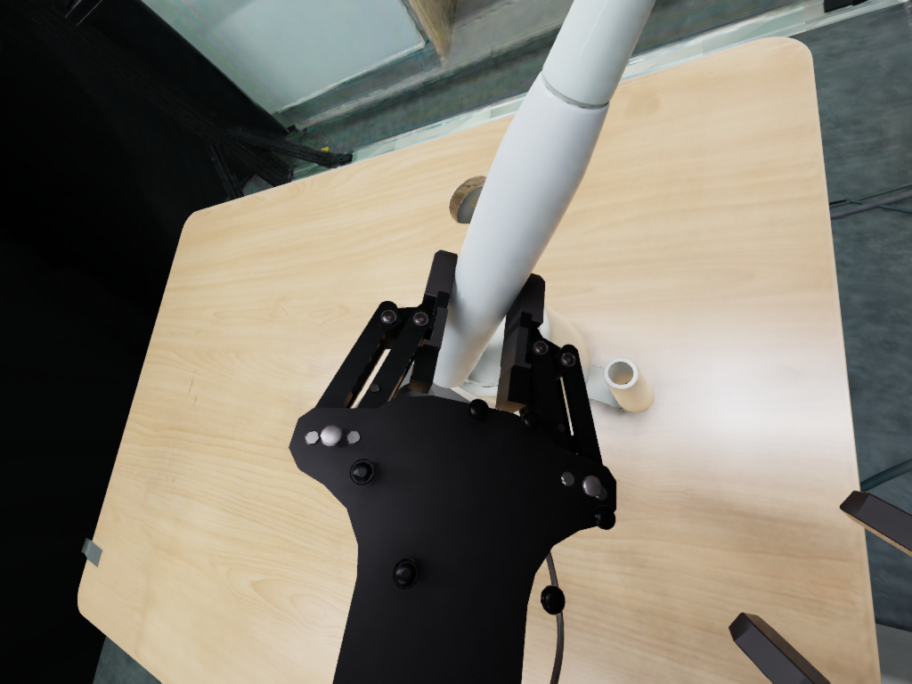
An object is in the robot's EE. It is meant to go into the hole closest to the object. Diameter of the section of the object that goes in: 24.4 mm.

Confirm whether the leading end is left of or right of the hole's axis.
Right
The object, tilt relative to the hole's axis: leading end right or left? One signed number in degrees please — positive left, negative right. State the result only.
0
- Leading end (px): x=447, y=367
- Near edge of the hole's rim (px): x=407, y=423
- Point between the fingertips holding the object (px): x=485, y=272
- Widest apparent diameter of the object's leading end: 45 px
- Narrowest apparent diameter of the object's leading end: 41 px
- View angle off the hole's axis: 19°
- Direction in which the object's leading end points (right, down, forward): [-0.20, 0.45, 0.87]
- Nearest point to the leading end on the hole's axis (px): x=429, y=364
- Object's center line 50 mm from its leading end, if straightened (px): x=468, y=320
